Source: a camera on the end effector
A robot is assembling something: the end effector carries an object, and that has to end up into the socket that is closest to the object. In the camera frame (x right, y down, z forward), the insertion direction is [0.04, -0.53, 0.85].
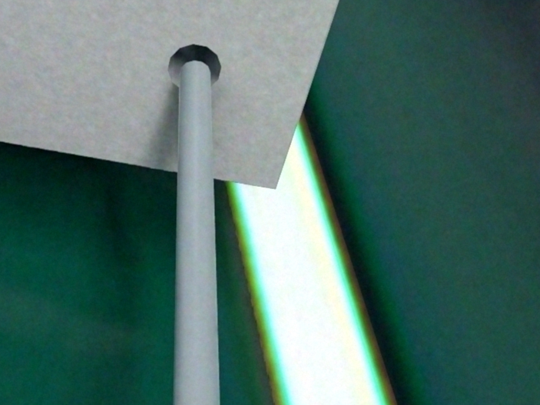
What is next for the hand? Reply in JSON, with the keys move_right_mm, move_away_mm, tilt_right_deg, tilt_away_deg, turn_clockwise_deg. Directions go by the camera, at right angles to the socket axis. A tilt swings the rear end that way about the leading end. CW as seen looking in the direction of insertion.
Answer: {"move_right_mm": -0.1, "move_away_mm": -0.1, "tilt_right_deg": 1, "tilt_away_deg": -11, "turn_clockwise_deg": 0}
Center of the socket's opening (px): [194, 68]
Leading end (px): [194, 73]
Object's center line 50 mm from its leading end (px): [195, 246]
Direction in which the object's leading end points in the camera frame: [0.04, -0.69, 0.73]
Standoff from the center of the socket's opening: 2 mm
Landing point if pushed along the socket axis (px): [194, 68]
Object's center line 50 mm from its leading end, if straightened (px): [197, 205]
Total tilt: 11 degrees
